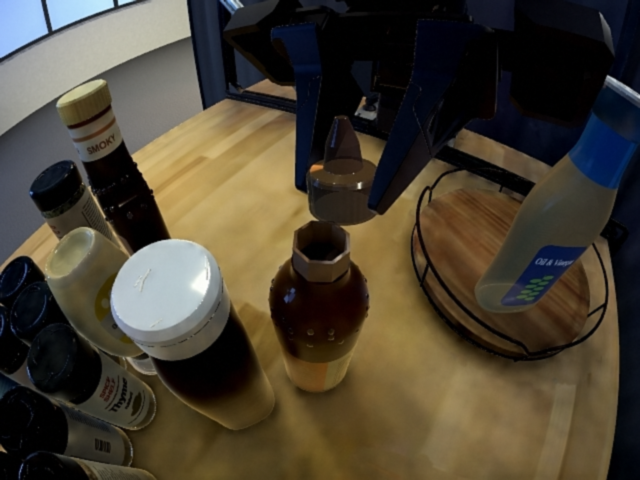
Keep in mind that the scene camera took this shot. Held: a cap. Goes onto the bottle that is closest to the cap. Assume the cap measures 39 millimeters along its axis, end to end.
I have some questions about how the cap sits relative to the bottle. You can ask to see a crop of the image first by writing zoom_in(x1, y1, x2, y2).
zoom_in(230, 100, 470, 340)
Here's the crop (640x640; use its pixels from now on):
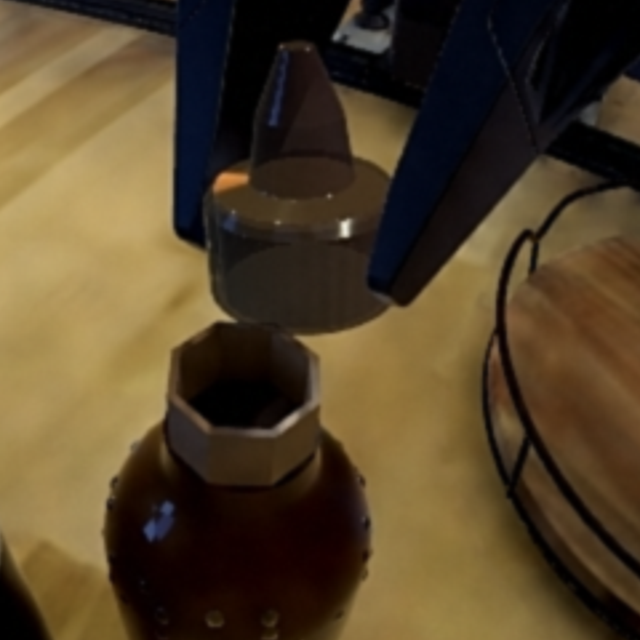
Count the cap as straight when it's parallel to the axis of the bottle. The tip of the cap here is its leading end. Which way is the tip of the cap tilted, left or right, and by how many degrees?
Right, 6 degrees
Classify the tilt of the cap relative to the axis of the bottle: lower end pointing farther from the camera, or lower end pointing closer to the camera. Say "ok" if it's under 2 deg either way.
closer
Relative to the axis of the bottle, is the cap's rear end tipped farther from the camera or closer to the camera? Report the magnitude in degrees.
farther, 11 deg
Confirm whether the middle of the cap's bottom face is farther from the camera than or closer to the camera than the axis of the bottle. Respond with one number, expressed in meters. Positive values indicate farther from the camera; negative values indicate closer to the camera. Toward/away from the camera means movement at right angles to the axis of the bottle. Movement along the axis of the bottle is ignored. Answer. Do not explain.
0.0143
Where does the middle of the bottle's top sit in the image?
(244,375)
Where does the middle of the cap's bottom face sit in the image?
(305,282)
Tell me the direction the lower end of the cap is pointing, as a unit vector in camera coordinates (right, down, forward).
[0.07, 0.79, 0.61]
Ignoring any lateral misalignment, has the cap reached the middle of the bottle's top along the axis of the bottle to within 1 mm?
no
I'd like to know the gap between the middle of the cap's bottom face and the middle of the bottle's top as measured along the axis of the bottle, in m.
0.0073 m
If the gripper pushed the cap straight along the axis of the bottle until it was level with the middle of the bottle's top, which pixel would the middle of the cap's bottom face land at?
(302,315)
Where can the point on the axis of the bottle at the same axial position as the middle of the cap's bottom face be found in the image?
(245,342)
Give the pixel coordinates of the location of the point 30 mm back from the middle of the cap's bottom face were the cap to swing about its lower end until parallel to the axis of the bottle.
(322,120)
